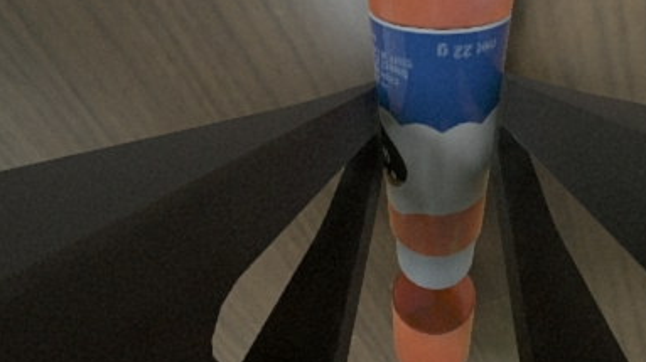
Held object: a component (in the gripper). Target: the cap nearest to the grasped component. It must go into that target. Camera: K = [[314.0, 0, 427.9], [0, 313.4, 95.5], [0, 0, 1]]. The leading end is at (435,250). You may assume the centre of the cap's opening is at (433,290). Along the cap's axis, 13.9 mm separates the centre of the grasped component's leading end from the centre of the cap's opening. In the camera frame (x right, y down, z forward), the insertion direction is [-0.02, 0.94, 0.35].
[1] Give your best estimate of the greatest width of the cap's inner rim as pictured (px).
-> 78
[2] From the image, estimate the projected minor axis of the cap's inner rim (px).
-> 72
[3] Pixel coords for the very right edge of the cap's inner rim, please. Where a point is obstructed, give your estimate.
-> (472,293)
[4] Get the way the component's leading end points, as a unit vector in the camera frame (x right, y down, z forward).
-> [0.00, 0.85, 0.53]
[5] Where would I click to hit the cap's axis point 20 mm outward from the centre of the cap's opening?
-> (435,244)
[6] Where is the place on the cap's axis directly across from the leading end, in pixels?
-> (434,259)
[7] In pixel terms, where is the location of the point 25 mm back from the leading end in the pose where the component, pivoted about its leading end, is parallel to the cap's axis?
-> (437,185)
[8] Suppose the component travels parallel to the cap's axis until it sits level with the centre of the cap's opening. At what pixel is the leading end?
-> (434,281)
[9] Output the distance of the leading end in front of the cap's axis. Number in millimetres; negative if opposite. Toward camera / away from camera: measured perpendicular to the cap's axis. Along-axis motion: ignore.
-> -3.4
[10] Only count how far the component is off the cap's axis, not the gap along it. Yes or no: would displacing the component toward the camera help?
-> Yes
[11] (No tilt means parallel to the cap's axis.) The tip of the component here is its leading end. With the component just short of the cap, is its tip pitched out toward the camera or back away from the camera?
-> Back away from the camera
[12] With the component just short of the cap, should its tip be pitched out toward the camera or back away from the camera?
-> Out toward the camera
